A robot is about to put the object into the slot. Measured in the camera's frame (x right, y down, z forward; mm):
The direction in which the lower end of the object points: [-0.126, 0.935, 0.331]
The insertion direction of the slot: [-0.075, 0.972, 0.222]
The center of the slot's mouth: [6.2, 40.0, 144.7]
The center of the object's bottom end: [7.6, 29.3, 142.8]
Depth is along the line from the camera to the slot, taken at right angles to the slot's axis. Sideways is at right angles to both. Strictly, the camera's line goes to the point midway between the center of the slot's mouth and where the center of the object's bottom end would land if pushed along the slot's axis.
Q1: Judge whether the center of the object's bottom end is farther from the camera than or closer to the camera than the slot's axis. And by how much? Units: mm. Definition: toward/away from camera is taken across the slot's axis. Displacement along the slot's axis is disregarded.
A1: farther, 0.6 mm
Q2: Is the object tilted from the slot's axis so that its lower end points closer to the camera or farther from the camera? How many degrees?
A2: farther, 6 degrees
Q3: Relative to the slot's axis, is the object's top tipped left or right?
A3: right
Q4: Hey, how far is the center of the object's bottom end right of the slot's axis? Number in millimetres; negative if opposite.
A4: 0.6
